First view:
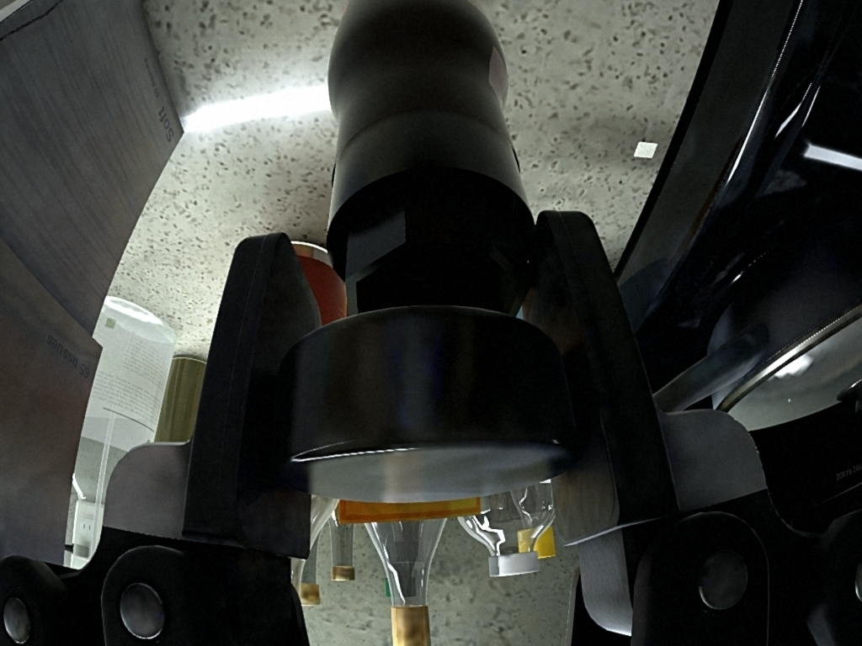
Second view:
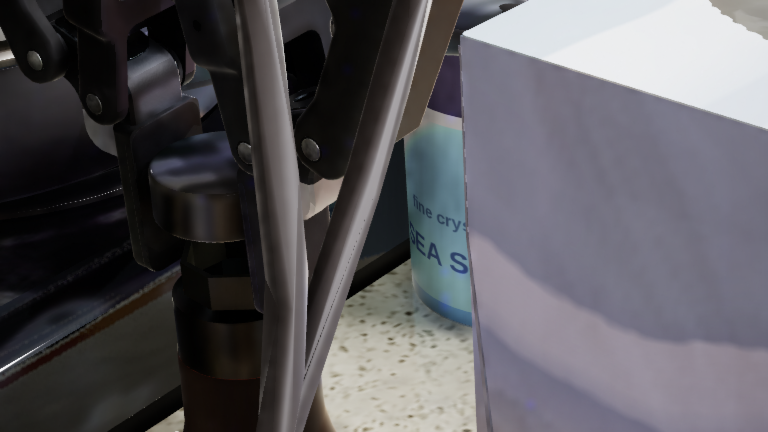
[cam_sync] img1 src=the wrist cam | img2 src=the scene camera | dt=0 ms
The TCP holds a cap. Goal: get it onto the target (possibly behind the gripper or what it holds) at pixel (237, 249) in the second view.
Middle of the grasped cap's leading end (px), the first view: [420, 377]
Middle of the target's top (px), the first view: [436, 303]
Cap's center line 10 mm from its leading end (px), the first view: [425, 462]
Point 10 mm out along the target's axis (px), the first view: [441, 367]
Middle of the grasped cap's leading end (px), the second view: [225, 209]
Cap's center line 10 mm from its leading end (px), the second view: [221, 170]
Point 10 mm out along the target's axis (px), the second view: [233, 211]
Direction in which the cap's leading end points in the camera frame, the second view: [0.05, 0.88, 0.47]
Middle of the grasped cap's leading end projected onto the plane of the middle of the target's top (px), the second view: [231, 261]
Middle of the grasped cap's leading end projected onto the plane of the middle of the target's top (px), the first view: [415, 284]
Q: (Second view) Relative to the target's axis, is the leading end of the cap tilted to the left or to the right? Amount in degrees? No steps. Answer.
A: Left, 1°
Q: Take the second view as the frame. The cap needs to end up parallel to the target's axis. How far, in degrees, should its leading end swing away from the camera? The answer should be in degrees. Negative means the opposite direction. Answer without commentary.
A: 1
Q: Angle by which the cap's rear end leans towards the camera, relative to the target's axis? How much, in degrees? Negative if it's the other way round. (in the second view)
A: -1
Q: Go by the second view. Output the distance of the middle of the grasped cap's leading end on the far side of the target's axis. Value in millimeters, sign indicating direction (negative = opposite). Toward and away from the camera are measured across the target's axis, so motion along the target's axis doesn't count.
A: -5.2
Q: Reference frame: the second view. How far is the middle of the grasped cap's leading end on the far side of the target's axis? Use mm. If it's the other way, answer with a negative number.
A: -5.2
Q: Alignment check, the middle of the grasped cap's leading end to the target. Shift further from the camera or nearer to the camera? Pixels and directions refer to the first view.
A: Further
